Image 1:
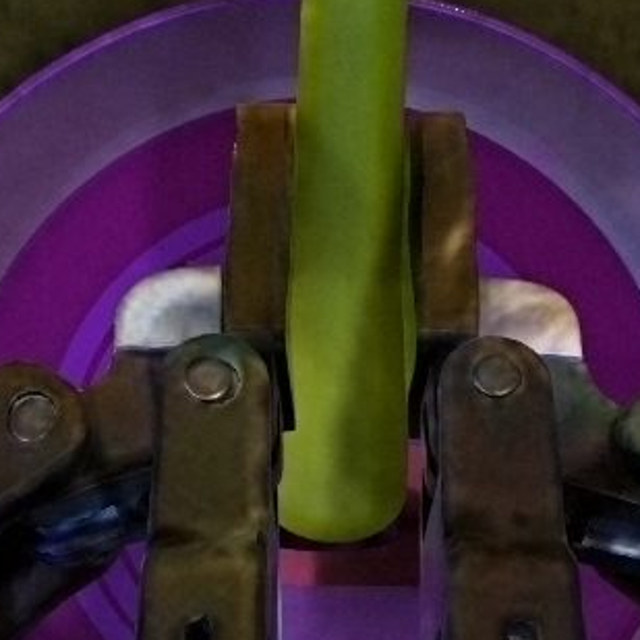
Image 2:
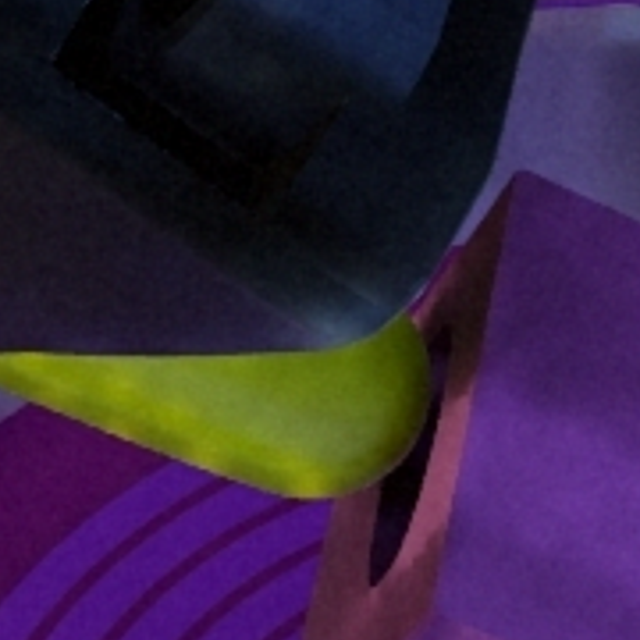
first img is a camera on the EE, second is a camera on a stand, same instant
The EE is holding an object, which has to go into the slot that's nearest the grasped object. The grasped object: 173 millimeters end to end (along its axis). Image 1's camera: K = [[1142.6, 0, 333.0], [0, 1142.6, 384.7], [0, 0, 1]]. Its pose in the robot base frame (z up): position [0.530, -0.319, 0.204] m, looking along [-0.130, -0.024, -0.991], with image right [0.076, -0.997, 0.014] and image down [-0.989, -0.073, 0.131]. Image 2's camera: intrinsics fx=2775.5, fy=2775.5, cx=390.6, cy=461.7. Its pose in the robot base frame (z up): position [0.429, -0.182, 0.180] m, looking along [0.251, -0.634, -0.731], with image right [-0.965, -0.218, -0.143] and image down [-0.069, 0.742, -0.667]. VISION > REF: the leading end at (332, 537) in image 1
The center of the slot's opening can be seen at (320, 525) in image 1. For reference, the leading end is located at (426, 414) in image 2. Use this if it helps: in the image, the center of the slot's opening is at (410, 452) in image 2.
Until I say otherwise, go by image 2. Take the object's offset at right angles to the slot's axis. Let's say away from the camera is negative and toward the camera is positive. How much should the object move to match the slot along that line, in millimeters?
-1 mm
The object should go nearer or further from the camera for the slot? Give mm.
Further, 1 mm.
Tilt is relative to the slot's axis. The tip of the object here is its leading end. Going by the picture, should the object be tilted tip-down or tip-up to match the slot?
tip-down
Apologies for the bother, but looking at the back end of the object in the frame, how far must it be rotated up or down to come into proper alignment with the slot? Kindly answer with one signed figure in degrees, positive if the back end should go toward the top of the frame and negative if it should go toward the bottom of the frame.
+4.0°
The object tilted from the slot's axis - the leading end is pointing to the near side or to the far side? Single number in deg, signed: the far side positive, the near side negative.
-5.8
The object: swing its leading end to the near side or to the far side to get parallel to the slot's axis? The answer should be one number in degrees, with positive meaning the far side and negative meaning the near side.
5.8
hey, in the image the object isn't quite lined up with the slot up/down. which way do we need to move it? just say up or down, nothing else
down
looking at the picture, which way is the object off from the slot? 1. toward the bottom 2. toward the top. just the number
2
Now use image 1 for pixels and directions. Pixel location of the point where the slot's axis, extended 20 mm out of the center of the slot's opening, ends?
(322, 436)
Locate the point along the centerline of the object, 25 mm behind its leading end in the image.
(337, 412)
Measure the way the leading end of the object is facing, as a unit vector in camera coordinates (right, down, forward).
[-0.04, 0.84, 0.55]
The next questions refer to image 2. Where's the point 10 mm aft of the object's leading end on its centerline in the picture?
(307, 373)
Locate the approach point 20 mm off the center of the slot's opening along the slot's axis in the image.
(180, 354)
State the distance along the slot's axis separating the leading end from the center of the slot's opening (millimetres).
0
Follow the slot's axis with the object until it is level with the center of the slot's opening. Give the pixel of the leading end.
(428, 415)
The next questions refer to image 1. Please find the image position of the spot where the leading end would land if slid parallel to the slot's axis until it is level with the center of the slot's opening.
(332, 538)
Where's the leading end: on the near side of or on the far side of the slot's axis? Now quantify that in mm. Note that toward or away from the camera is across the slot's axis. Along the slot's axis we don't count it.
3 mm to the near side
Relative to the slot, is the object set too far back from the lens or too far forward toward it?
Too far forward toward the lens, 3 mm.
